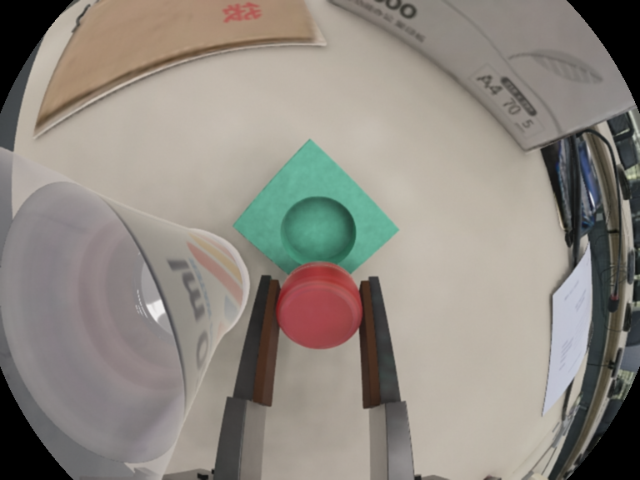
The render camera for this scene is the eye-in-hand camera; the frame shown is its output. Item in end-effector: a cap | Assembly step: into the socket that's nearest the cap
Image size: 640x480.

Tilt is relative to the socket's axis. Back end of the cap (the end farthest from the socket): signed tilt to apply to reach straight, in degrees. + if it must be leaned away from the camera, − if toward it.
4.8°
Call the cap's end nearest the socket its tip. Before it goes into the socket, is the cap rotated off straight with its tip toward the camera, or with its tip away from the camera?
It's rotated with its tip away from the camera.
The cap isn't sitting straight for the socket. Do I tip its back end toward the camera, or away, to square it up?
Away
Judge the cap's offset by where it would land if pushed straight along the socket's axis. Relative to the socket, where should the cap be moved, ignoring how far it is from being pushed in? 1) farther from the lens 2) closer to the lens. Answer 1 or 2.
2
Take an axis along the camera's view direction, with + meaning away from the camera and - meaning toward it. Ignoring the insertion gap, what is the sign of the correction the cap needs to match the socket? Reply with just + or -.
-
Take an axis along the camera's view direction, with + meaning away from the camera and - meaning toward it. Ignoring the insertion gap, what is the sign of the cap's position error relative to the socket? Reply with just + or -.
+
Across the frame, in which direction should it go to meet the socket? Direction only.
left
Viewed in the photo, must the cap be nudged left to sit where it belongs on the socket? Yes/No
Yes
